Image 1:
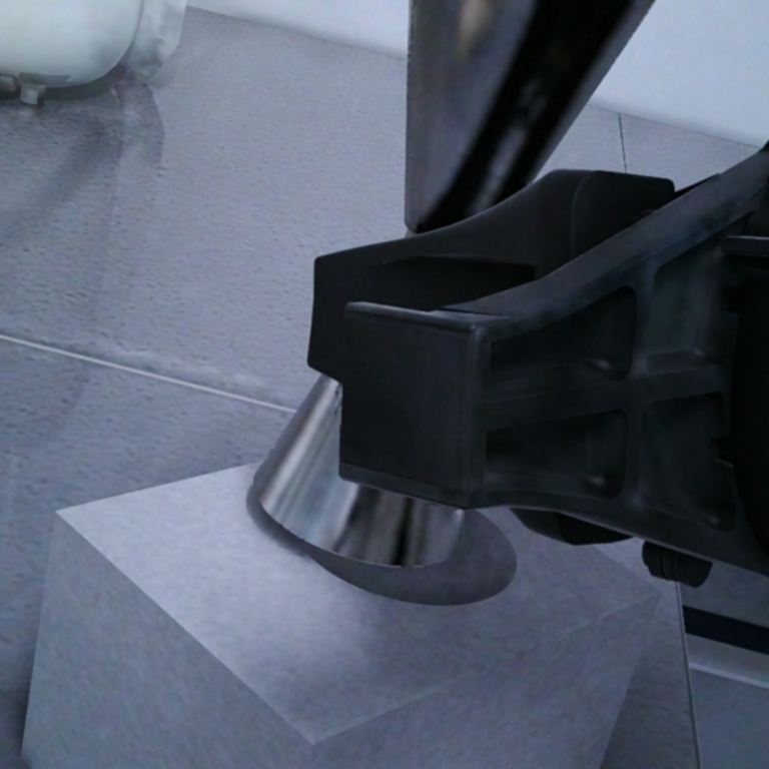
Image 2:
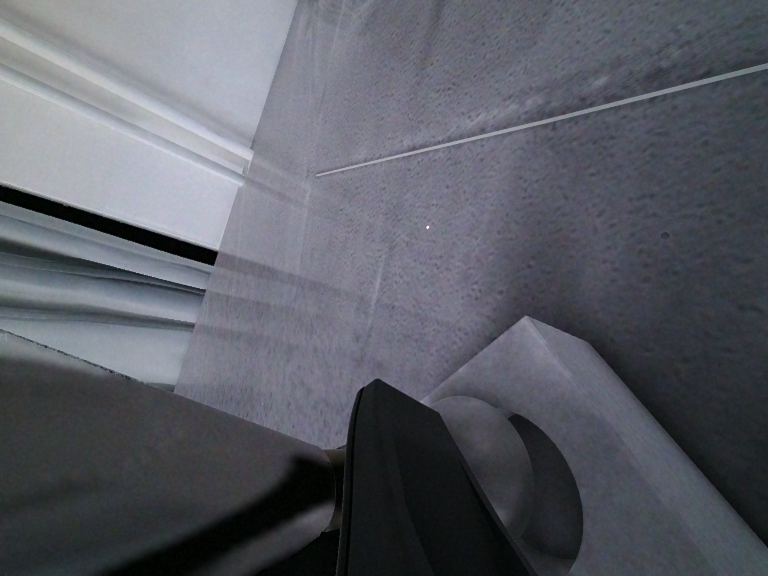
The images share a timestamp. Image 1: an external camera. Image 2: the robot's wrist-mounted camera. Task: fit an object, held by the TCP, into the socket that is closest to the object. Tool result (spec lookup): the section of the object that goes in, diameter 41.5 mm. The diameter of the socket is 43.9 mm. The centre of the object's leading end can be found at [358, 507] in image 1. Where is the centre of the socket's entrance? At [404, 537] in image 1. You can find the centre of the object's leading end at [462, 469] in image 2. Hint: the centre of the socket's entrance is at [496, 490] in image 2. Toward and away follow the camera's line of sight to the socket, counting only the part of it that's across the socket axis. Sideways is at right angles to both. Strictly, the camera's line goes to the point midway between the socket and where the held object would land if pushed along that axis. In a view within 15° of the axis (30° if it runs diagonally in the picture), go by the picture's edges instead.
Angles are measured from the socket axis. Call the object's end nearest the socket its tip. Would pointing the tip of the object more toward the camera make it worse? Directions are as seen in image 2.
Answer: No

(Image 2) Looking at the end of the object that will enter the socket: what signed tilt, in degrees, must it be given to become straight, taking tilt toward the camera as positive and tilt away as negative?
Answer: 5°

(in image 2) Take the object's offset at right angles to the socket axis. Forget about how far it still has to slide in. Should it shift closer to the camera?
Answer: Yes

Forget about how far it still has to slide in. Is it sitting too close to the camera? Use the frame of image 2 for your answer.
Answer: No

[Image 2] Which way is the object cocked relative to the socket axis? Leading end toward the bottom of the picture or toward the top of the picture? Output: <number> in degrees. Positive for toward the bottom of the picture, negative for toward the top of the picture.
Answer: 0
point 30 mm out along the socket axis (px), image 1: [441, 398]
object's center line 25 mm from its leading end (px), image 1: [396, 390]
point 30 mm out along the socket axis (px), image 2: [428, 508]
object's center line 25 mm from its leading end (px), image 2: [410, 476]
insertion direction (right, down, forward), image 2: [0.72, 0.25, 0.65]
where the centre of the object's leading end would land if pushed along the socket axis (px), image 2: [468, 468]
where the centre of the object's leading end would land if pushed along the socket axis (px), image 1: [355, 522]

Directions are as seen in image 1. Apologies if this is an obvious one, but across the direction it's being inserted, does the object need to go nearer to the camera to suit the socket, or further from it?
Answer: nearer

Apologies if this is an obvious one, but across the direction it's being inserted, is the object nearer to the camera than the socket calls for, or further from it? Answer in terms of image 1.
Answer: further

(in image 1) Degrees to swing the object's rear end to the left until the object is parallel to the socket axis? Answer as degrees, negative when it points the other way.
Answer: 4

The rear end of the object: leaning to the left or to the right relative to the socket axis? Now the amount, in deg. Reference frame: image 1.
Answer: 4° right
